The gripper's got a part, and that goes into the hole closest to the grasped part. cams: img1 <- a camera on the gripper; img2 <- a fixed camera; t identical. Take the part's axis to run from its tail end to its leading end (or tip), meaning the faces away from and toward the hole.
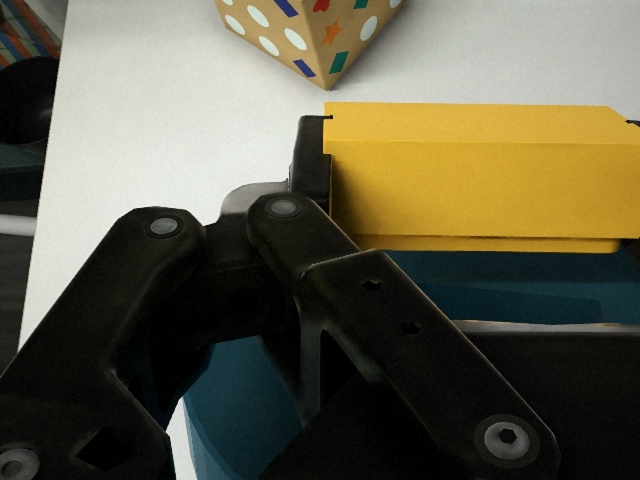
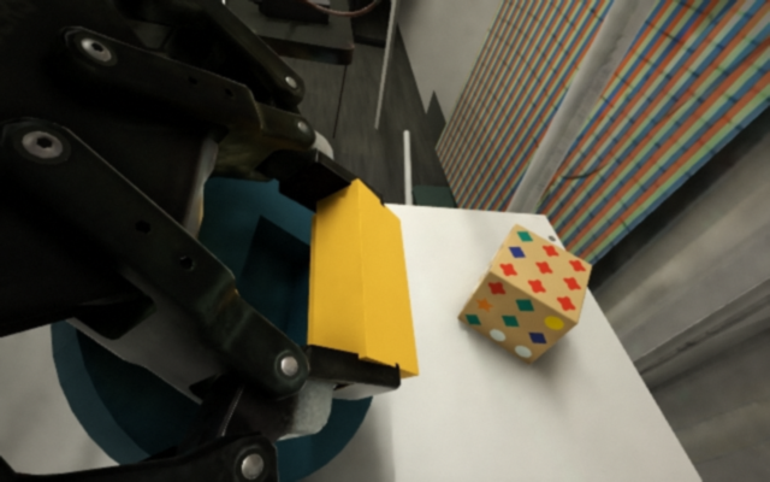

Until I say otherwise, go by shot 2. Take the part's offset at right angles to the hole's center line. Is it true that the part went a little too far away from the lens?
Yes

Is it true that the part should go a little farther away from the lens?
No

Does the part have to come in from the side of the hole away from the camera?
Yes

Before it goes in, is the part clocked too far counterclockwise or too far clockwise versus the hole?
counterclockwise

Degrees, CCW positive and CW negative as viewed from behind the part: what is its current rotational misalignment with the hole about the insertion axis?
9.3°

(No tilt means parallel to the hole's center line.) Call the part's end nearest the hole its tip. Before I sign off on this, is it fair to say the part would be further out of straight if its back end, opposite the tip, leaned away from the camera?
Yes

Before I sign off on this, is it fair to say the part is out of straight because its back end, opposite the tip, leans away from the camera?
Yes

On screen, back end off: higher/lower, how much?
Lower, 6.7°

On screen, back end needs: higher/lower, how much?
Higher, 6.7°

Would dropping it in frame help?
No
